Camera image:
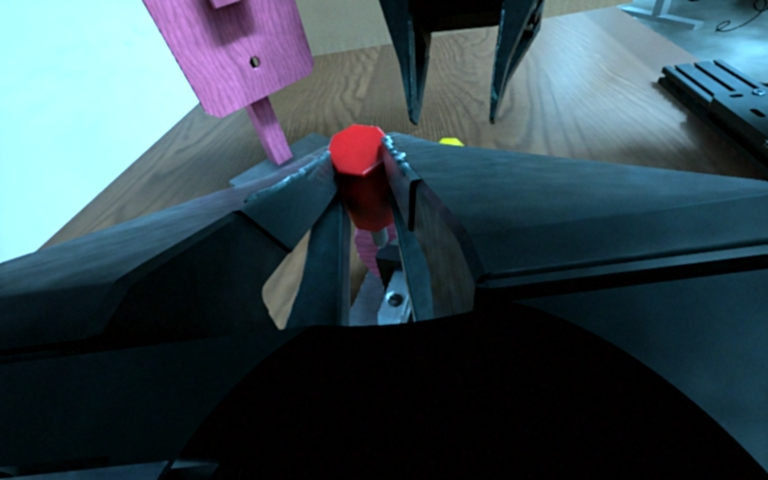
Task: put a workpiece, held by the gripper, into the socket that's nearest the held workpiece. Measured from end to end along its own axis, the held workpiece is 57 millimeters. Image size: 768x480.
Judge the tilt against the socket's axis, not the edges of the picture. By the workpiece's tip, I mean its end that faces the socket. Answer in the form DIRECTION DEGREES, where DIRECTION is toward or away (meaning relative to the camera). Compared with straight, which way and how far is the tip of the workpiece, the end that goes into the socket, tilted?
away 21
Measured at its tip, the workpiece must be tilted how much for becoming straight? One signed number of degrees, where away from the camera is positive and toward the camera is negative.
-21°
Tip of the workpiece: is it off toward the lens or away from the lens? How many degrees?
Away from the lens, 21°
